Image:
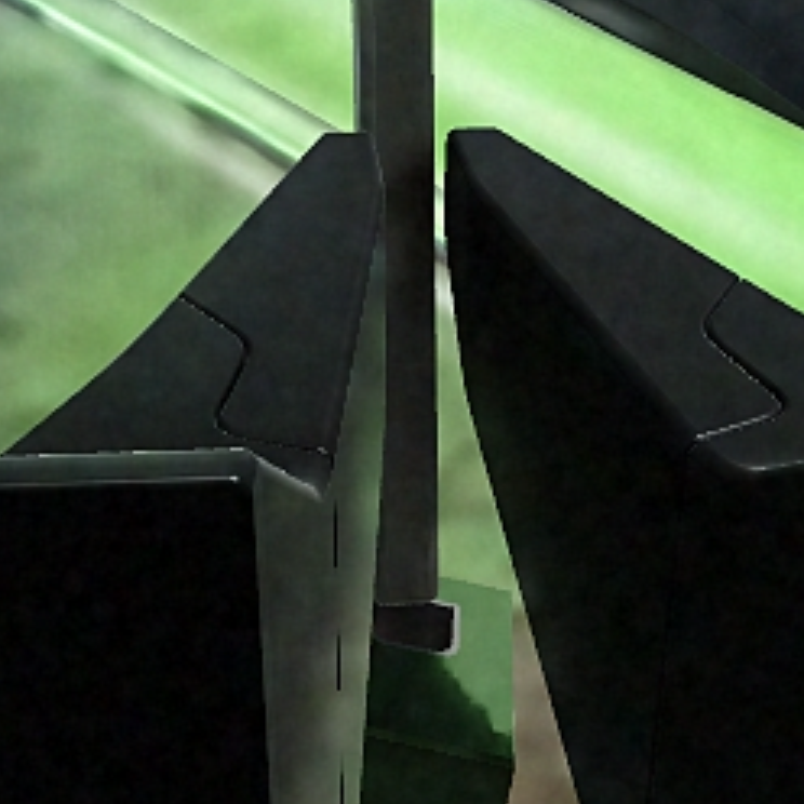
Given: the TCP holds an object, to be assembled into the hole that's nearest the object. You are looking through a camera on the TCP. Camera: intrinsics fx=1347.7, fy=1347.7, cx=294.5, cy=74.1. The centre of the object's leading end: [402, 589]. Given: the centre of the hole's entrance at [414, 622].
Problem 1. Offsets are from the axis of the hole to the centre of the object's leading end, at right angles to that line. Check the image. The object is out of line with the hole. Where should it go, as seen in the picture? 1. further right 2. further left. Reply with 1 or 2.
1
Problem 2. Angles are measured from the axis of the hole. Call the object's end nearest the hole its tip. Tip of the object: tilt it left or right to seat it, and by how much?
Left by 9.8°
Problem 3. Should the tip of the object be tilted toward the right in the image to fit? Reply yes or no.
no
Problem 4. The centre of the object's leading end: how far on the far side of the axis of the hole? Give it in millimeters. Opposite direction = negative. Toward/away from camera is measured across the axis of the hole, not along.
+3
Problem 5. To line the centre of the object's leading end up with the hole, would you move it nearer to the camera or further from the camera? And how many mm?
nearer, 3 mm
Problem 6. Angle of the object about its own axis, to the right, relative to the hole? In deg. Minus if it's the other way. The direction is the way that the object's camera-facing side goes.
+11.9
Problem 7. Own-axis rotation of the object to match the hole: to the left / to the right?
left
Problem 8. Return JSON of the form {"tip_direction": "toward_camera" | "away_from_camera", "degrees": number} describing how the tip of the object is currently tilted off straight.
{"tip_direction": "away_from_camera", "degrees": 2.4}
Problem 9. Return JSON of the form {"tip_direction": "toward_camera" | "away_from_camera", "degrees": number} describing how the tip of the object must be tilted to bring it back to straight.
{"tip_direction": "toward_camera", "degrees": 2.4}
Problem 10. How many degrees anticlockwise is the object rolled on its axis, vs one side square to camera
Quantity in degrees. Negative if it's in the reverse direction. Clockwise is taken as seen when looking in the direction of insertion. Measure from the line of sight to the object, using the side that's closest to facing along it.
+7.3
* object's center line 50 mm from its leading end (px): [393, 41]
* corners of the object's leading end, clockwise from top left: [365, 572], [431, 567], [441, 608], [373, 612]
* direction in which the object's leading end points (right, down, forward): [0.03, 0.97, 0.24]
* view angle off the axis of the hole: 55.8 deg
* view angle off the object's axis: 55.2 deg
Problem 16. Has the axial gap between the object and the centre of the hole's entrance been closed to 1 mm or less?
yes
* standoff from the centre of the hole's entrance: 1 mm
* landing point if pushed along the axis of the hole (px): [401, 595]
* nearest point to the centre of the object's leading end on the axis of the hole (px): [415, 616]
